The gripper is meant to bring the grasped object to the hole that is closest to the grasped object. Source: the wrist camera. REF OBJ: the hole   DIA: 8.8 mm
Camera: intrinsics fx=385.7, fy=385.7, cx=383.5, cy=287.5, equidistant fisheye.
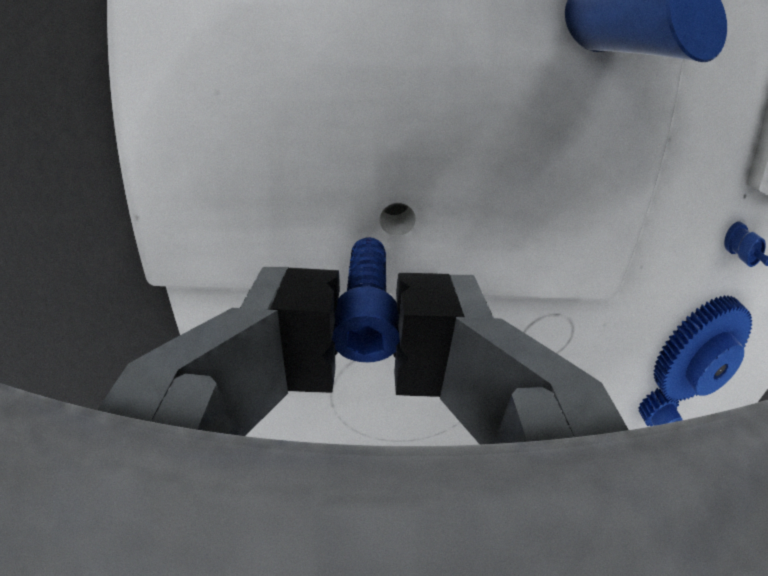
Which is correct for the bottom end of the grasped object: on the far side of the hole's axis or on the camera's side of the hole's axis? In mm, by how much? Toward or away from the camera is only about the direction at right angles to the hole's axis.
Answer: far side, 4 mm
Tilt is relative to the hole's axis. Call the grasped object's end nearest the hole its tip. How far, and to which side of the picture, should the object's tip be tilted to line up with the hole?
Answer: 2° to the left
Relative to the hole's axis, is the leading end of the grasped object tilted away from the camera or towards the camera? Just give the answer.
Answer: towards
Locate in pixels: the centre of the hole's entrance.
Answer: (397, 220)
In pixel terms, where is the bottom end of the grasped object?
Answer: (368, 251)
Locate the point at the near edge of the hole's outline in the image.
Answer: (396, 203)
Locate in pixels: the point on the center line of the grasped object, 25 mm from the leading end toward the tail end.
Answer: (366, 326)
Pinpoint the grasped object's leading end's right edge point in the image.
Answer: (386, 250)
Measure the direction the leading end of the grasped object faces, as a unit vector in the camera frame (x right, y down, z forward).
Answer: [-0.01, -0.64, 0.77]
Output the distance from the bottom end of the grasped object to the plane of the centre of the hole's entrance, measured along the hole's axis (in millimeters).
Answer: 8 mm
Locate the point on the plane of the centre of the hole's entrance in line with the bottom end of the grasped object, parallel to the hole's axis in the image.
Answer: (368, 236)
